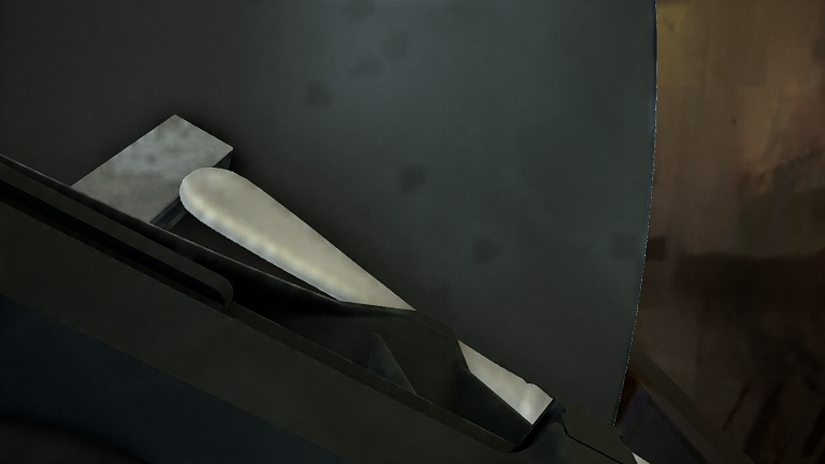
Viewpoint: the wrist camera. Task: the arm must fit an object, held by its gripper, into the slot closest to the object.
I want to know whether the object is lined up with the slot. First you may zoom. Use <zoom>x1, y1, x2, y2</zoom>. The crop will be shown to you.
<zoom>50, 20, 430, 400</zoom>
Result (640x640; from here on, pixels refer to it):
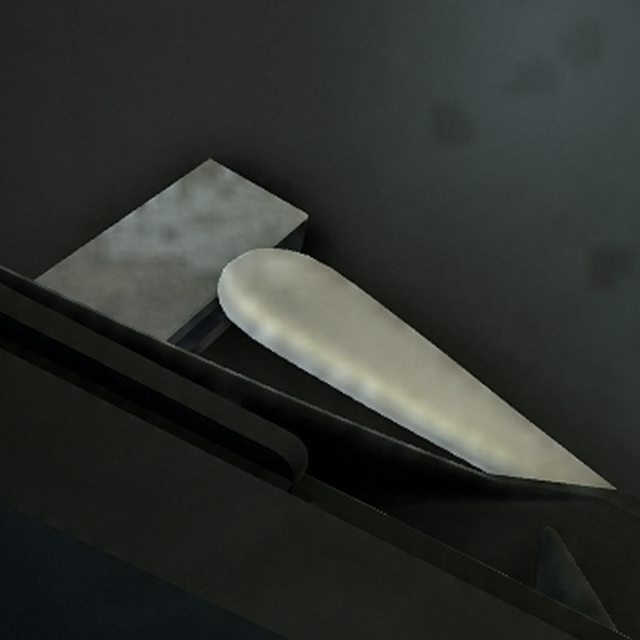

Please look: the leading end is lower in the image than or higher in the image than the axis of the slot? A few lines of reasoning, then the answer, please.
Leading end at [233, 261], slot at [199, 332]
Gap along the axis ≈ 0.7 mm
Pushed straight in, it lands at [229, 259]
Its miss has a component of 78.5 px toward the top of the picture
Scale that way ≈ 5.92 px/mm
Offset = 78.5 / 5.92 = 13.3 mm
Answer: Higher

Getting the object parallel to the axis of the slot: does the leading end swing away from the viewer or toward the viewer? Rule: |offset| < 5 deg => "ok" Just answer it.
ok

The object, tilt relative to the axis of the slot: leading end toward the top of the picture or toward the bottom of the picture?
Up

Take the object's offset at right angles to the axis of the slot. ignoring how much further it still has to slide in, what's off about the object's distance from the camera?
it's too close

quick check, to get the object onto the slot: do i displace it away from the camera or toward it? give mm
away from the camera, 6.5 mm

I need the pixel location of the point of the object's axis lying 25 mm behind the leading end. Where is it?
[355, 342]

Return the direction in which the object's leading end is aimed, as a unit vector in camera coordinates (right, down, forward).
[-0.84, -0.55, 0.05]
